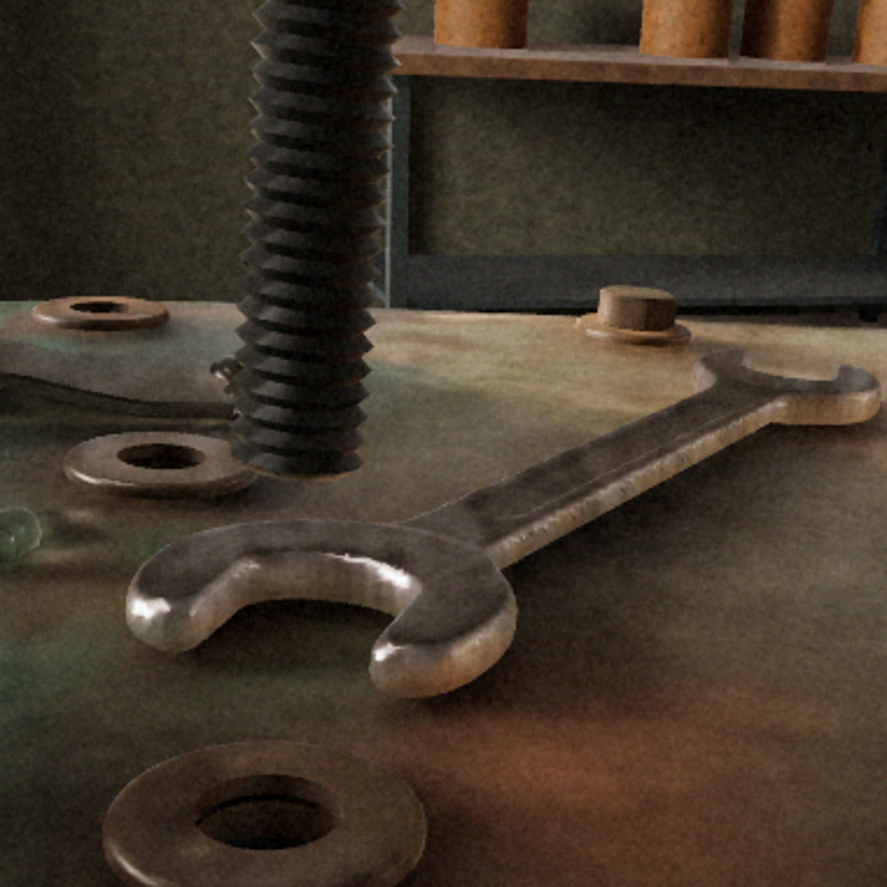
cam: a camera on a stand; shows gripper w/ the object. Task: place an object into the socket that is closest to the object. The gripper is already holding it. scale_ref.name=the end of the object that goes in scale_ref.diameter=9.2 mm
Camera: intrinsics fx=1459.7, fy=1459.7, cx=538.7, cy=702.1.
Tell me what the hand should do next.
Tilt the object's back end 2 deg to the left, pivoting on its lower end. Move the object 1.3 mm to the left and 1.0 mm nearer to the camera. Then guide it straight in.
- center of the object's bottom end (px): x=295, y=465
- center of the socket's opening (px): x=268, y=812
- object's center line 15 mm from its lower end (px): x=312, y=239
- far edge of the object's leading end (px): x=295, y=447
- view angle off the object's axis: 74 deg
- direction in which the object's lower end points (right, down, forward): [-0.14, 0.90, 0.40]
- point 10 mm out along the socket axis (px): x=270, y=693
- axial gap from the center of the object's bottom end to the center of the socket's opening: 26.8 mm
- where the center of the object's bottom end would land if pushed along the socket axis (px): x=286, y=806
